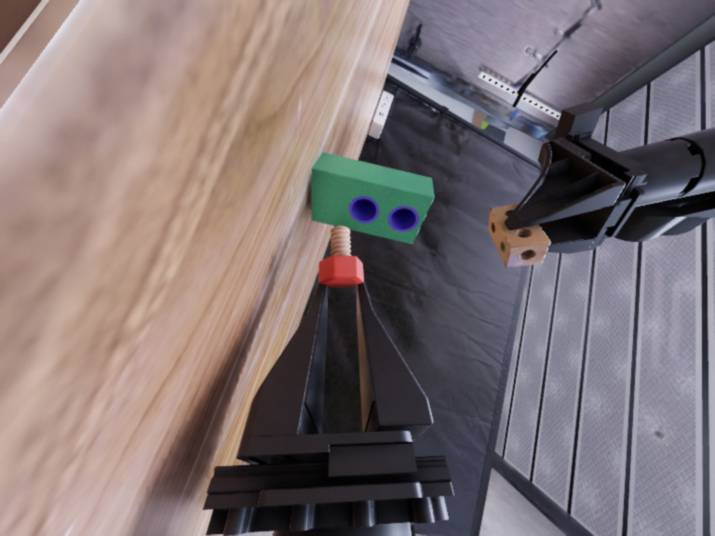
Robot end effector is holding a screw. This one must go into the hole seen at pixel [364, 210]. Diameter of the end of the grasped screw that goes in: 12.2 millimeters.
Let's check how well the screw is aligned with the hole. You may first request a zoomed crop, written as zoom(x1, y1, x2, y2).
zoom(300, 180, 420, 300)
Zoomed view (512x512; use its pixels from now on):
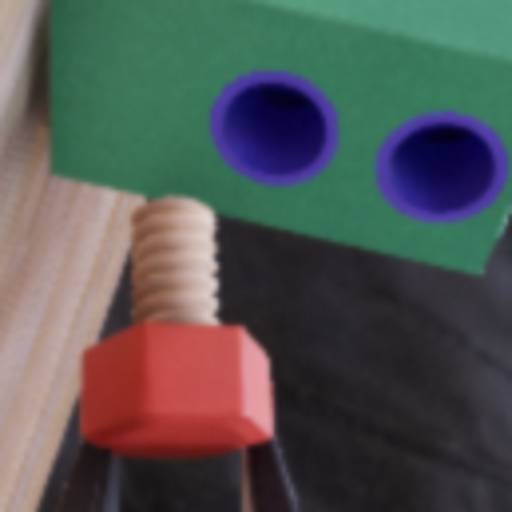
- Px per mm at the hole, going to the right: 6.3
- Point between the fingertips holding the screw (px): [186, 432]
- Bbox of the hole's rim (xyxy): [222, 82, 326, 175]
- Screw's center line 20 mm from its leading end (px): [176, 342]
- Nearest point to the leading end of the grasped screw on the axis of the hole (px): [251, 215]
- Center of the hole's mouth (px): [274, 131]
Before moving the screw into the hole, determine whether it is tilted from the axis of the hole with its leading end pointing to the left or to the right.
Left
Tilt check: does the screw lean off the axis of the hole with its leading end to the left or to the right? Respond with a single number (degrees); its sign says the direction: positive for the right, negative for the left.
-17.5
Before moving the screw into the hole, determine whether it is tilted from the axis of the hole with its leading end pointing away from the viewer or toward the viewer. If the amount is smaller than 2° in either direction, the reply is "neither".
Toward
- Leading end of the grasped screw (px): [172, 213]
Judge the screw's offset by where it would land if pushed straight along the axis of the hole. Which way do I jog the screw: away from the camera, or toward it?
toward
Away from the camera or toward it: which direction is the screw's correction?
Toward the camera.
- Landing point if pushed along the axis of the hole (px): [202, 130]
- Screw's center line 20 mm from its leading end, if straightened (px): [139, 305]
